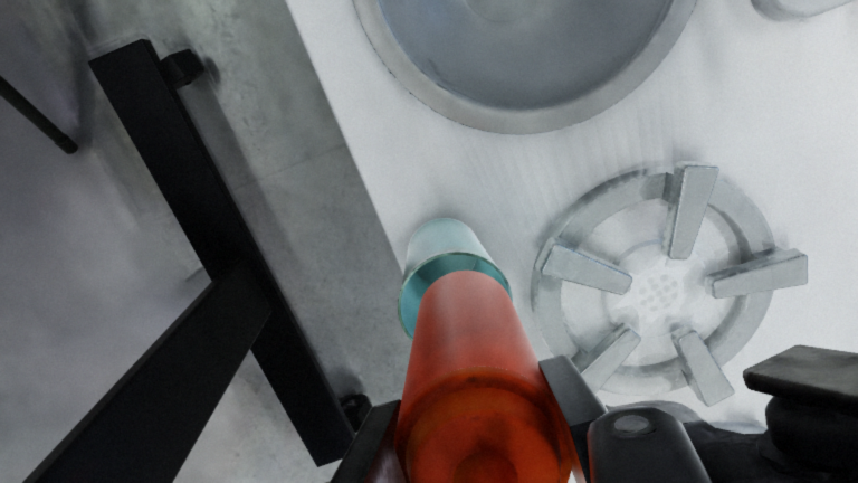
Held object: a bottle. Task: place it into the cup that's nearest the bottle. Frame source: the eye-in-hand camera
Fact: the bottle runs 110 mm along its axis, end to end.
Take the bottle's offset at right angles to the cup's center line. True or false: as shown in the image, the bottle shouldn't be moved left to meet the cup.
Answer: False
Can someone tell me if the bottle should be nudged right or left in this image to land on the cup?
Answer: It should be nudged left.
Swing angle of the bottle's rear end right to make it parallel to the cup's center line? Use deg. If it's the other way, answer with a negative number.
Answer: 3
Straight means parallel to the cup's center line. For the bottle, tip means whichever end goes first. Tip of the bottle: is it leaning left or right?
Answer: Right.
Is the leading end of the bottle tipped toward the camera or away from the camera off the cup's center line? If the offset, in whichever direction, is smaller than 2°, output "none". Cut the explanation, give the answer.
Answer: away
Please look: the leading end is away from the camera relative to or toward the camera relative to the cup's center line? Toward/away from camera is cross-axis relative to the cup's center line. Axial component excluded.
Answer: toward
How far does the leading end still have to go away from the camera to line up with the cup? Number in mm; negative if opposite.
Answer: 7.5
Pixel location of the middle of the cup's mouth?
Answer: (455,307)
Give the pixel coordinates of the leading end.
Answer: (465,315)
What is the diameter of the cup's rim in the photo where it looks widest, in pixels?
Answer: 110 px
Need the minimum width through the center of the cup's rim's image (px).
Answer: 99 px
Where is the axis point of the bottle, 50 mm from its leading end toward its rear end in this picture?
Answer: (473,378)
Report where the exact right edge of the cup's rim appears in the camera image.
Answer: (509,294)
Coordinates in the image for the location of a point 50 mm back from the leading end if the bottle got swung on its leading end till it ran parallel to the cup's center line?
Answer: (487,401)
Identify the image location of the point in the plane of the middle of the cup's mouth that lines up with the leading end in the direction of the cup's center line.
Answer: (459,289)
